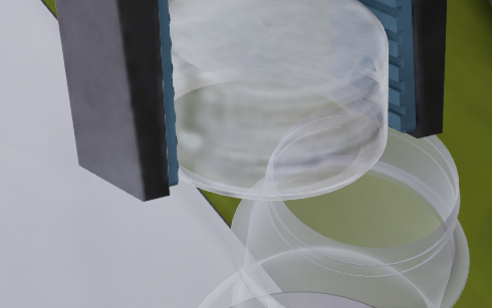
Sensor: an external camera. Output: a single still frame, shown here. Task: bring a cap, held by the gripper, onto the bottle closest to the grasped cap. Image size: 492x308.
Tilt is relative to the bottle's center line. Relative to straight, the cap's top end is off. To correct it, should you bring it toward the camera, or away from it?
toward
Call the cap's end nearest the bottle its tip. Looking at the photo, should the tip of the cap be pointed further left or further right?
It should be pointed further left.
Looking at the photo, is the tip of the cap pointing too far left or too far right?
It's pointing too far right.
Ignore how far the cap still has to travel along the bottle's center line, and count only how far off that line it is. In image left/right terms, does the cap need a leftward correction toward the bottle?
No
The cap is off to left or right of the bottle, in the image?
Left
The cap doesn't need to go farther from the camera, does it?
Yes, it does.
